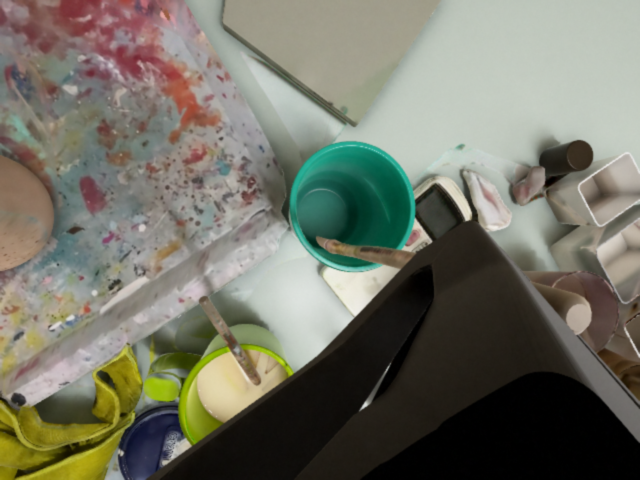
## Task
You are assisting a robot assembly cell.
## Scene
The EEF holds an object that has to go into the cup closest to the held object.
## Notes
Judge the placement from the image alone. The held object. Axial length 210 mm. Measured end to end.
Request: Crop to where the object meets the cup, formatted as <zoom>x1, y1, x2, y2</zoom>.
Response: <zoom>180, 60, 490, 370</zoom>
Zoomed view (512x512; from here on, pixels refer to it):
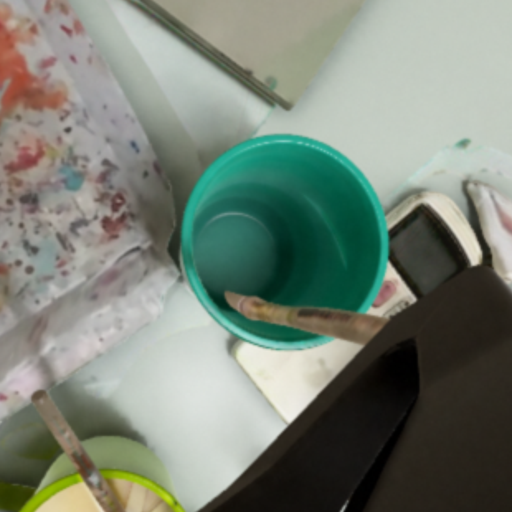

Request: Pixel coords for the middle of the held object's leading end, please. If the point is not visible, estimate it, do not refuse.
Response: (228, 297)

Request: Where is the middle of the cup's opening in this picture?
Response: (287, 243)

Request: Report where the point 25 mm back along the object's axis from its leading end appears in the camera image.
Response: (238, 300)

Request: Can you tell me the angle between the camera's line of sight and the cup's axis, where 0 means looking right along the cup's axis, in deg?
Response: 14

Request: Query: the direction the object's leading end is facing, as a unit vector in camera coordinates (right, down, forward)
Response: [-0.15, -0.04, 0.99]

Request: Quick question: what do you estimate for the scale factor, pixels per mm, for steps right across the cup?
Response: 2.4

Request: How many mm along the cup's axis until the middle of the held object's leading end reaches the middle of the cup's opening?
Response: Hard to tell when looking along the axis: probably 0 to 22 mm. A look from the side would help.

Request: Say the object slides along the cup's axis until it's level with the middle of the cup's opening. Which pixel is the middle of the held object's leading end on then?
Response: (223, 296)

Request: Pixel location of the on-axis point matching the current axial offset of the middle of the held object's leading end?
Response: (295, 241)

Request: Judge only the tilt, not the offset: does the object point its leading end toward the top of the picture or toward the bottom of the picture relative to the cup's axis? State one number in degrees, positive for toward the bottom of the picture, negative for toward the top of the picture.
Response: -1

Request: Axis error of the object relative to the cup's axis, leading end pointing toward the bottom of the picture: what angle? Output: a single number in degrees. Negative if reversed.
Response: -1

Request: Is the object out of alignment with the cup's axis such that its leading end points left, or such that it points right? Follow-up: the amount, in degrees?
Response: 0°

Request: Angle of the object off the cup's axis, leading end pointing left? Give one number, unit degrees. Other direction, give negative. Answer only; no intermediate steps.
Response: 0

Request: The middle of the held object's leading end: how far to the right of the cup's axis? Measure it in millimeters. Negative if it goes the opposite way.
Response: -26.2

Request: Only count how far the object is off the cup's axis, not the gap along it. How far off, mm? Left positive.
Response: 26.2 mm

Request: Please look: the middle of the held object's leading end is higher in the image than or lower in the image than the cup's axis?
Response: Lower
